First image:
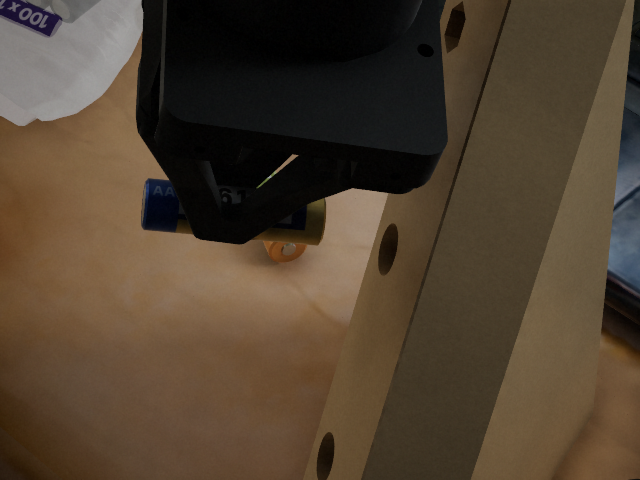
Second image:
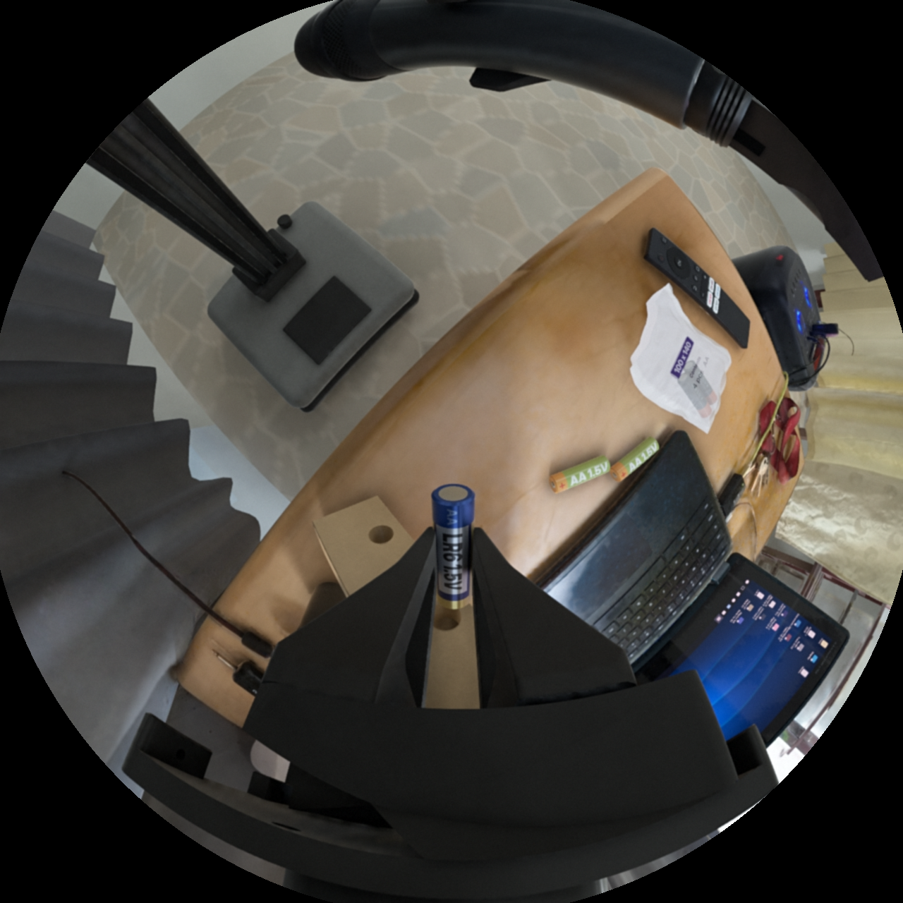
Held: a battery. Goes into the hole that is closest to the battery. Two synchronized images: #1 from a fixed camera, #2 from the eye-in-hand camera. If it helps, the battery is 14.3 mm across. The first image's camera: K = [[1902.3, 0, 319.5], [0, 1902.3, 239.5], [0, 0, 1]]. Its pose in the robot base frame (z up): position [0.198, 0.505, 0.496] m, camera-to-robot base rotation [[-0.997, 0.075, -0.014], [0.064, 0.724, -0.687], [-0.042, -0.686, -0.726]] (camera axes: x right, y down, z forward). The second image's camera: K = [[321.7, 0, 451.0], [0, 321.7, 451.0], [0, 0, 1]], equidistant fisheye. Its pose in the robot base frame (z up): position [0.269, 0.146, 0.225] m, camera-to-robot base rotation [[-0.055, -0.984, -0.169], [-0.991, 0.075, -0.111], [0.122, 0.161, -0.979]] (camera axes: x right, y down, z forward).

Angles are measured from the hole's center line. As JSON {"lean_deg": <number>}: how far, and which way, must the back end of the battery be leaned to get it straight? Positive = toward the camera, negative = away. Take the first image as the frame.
{"lean_deg": 7}
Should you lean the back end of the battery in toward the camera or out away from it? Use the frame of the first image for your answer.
toward
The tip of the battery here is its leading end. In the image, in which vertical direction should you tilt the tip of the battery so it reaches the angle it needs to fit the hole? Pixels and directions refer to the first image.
Down
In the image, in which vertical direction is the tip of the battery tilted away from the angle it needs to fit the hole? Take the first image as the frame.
Up
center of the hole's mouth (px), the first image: [388, 249]
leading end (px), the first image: [323, 220]
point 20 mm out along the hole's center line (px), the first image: [321, 235]
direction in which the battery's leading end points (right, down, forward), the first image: [0.98, 0.09, 0.16]
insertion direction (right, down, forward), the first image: [0.94, 0.19, 0.29]
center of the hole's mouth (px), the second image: [445, 616]
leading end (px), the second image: [454, 597]
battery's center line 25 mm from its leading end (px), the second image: [453, 552]
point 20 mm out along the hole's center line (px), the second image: [444, 593]
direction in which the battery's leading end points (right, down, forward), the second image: [0.01, 0.93, 0.38]
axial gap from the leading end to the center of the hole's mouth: 19.9 mm
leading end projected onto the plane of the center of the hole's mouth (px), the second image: [453, 620]
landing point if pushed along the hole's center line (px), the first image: [390, 233]
